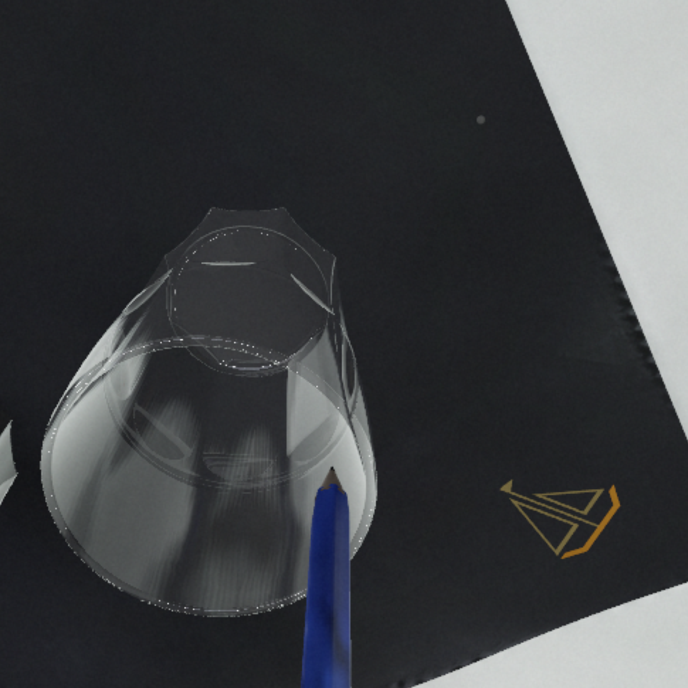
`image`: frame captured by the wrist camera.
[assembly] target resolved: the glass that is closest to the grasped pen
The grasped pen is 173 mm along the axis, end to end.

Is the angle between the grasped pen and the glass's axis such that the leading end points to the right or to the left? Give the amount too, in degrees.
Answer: 1° right

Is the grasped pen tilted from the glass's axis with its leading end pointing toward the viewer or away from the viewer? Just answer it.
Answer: Away

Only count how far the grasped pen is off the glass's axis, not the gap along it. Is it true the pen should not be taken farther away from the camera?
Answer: No

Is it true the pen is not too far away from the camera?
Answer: Yes

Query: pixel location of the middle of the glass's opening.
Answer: [207, 489]

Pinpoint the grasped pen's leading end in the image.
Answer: [332, 467]

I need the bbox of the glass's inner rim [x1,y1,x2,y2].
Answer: [50, 347, 366, 611]

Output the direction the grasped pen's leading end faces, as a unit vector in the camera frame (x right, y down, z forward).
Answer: [0.05, -0.39, 0.92]

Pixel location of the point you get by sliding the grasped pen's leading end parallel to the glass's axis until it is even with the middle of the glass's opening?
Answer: [332, 460]
